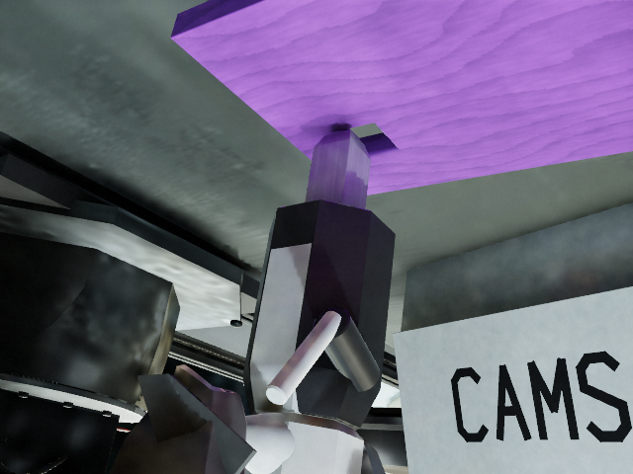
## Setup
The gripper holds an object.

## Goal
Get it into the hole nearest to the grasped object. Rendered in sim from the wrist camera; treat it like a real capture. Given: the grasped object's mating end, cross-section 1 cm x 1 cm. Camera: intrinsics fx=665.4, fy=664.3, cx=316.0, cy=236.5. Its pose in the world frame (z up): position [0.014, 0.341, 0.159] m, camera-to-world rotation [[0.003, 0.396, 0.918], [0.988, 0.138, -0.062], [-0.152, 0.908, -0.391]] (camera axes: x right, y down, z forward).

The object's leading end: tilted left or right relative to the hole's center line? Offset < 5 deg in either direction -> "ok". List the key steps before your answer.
Leading end at (344, 139)
50 mm back along its center line: (315, 343)
If it were straight, that would be at (311, 346)
The difference has a component of 3.4 px right
At about 4.89 px/mm, that's 3.4 / 4.89 = 0.7 mm
Its back end leans asin(0.7 / 50) = 1° that way, so its leading end points left
Answer: ok
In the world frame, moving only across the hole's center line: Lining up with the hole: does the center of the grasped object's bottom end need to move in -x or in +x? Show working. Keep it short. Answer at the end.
Move right ≈ 4.8 mm, along [0.03, 1.00, 0.00]
Move away from the camera ≈ 3.8 mm, along [1.00, -0.03, 0.00]
x: 4.8 × 0.03 + 3.8 × 1.0 = 3.9 mm
Answer: +x
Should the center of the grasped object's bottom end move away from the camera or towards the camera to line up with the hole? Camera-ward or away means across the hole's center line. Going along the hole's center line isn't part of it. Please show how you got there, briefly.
Leading end at (344, 139), hole at (364, 142)
Gap along the axis ≈ 2.5 mm
Pushed straight in, it lands at (346, 130)
Its miss has a component of 8.4 px towards the camera
Scale that way ≈ 2.24 px/mm
Offset = 8.4 / 2.24 = 3.8 mm
Answer: away
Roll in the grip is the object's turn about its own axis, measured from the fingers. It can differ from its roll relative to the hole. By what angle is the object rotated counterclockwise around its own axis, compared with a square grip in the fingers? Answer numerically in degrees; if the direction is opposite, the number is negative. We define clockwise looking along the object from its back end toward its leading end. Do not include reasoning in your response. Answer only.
-1
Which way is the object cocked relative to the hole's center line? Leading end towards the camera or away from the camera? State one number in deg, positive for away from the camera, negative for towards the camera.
2
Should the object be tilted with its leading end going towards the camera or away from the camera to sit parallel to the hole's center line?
towards
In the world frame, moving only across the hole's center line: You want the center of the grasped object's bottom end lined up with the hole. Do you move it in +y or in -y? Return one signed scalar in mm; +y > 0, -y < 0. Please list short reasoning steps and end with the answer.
Move right ≈ 4.8 mm, along [0.03, 1.00, 0.00]
Move away from the camera ≈ 3.8 mm, along [1.00, -0.03, 0.00]
y: 4.8 × 1.0 + 3.8 × -0.03 = 4.7 mm
Answer: 4.7
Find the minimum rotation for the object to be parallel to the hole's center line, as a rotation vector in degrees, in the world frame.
[1, 2, 0]
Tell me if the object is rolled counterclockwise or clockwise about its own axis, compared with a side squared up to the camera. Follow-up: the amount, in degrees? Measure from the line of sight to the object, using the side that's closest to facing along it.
36 deg counterclockwise
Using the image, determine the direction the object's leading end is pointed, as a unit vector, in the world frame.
[0.04, -0.02, -1.00]
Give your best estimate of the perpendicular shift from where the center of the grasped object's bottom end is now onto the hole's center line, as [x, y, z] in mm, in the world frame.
[3.9, 4.7, 0.0]
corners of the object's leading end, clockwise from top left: (320, 134), (350, 126), (368, 145), (338, 152)
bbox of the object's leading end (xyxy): [320, 126, 368, 152]
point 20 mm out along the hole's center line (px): (354, 216)
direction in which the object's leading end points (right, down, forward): [0.14, -0.89, 0.43]
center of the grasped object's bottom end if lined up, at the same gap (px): (363, 151)
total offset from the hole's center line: 6.1 mm
